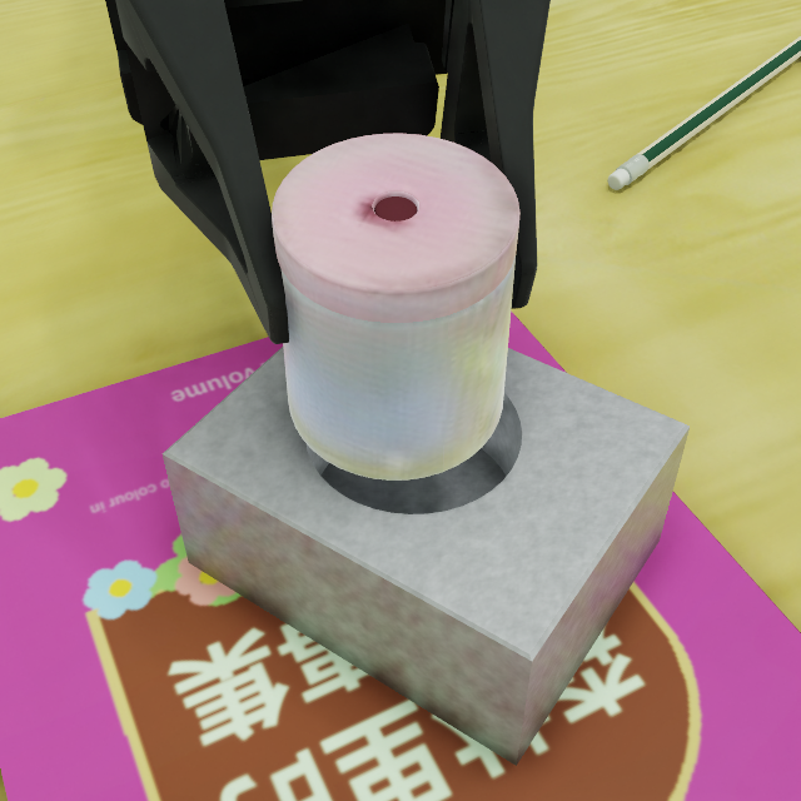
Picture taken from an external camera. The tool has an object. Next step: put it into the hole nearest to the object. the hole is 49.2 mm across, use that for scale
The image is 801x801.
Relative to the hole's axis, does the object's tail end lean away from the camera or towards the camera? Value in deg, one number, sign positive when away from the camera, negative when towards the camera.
-4.2

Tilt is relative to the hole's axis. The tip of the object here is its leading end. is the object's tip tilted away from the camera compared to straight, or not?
yes

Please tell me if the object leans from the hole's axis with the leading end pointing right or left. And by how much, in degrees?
0.6 degrees left

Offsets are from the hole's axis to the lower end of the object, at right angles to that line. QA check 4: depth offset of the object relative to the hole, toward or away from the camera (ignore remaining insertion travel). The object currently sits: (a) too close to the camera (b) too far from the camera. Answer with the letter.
b

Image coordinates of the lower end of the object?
(395, 397)

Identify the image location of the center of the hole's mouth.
(413, 429)

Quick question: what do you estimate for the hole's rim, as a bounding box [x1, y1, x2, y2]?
[305, 356, 521, 514]

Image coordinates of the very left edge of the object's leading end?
(289, 397)

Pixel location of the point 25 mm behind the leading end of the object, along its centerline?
(395, 319)

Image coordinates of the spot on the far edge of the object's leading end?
(396, 322)

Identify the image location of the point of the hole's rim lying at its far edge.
(412, 356)

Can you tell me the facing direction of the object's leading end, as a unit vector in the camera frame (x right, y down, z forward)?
[0.00, 0.65, 0.76]

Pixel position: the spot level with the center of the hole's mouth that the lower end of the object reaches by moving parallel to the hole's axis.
(396, 414)

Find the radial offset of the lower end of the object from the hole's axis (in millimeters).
6.3

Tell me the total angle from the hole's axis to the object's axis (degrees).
4.3
